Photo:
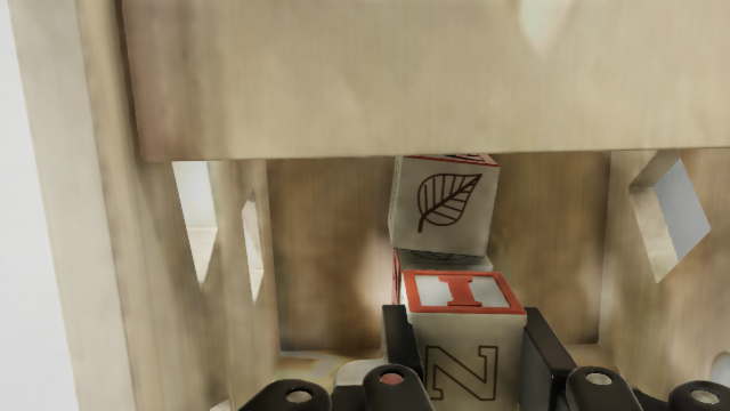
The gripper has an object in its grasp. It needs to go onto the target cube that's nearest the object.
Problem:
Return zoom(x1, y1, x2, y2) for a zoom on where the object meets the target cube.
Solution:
zoom(360, 191, 580, 411)
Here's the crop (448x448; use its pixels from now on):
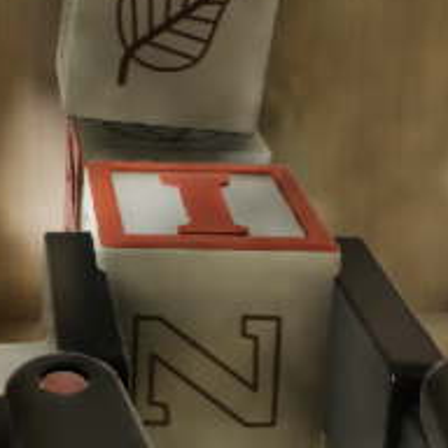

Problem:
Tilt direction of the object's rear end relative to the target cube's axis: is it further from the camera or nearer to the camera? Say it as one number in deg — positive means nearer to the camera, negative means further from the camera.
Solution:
0

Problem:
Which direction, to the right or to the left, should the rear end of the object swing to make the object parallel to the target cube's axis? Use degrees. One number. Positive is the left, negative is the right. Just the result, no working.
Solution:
0

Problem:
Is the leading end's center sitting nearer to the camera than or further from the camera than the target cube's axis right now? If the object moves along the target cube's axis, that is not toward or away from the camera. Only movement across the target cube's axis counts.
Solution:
nearer

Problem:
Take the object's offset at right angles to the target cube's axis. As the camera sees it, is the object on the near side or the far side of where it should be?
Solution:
the near side

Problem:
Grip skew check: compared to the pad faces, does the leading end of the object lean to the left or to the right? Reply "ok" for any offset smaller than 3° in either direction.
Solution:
ok

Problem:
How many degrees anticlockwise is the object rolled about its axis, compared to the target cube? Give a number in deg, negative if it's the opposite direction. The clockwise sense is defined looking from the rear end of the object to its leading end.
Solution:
0

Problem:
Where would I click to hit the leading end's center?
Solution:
(180, 259)

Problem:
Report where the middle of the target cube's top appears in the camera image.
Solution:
(171, 240)

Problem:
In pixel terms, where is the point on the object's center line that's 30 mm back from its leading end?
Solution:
(214, 362)

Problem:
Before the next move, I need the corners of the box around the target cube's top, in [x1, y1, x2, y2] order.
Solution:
[71, 149, 276, 328]

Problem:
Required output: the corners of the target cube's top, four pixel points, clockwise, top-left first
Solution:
(77, 149), (276, 153), (262, 328), (71, 325)

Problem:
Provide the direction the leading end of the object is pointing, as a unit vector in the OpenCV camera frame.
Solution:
[-0.01, -0.25, 0.97]

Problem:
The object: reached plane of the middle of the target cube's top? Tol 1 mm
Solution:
no

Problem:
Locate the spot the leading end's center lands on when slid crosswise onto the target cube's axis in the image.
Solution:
(184, 281)

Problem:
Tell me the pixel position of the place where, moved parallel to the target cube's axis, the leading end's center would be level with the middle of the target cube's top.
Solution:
(168, 220)

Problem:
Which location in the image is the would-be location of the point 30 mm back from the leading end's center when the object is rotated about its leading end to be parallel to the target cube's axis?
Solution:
(212, 363)
